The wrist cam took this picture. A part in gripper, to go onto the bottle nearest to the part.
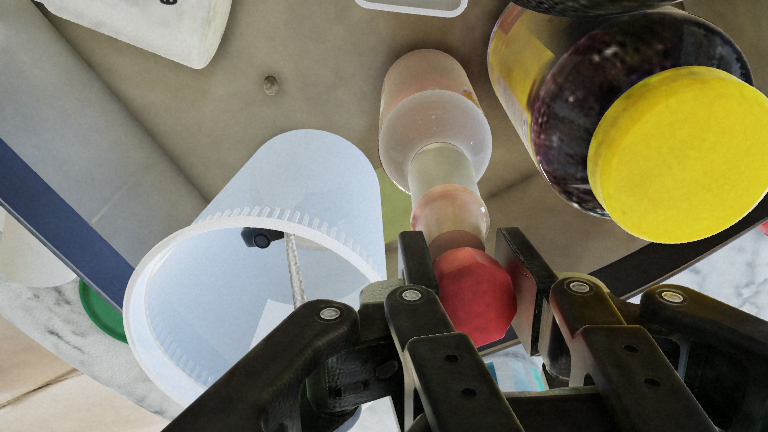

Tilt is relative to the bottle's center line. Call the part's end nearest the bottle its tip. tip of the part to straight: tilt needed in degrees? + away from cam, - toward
-13.4°
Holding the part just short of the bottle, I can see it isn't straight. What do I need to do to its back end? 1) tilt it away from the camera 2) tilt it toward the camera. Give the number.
1
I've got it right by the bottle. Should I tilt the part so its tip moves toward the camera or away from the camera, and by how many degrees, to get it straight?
Tip toward the camera, 13.4°
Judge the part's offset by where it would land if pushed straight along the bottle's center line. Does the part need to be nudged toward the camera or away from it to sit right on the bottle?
Toward it
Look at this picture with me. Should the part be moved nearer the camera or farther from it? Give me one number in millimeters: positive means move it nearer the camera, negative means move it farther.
+5.2 mm
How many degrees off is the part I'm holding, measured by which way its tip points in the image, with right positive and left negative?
-7.7°
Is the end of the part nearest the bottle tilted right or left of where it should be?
left
